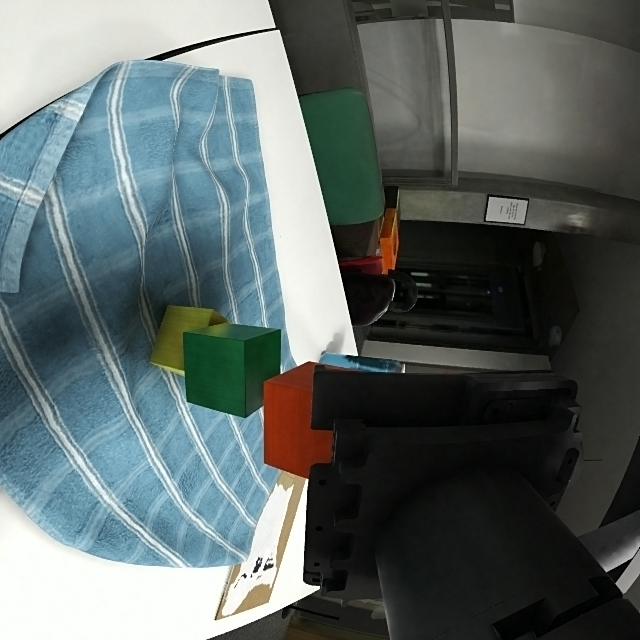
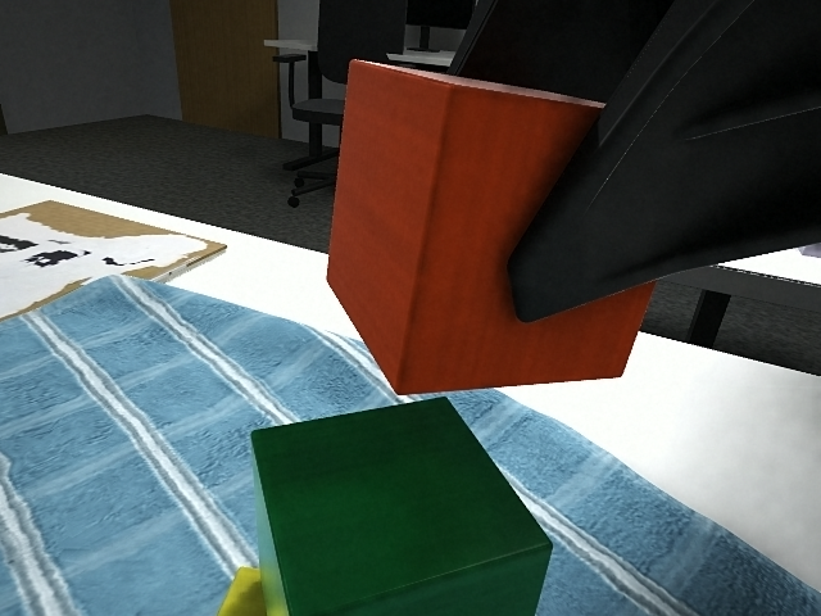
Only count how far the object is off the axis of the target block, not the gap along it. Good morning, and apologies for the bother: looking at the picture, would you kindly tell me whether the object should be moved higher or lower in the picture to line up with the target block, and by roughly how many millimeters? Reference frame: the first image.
Higher, by 21.6 mm

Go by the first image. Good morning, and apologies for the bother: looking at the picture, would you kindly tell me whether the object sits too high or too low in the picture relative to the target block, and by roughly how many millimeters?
Too low, by 21.6 mm

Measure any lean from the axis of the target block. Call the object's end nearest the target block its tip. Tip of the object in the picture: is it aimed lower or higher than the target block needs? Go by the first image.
higher

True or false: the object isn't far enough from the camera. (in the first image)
True

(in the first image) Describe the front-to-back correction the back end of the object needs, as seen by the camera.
Leaning away from the camera

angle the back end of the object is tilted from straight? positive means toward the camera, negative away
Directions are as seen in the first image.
+5.0°
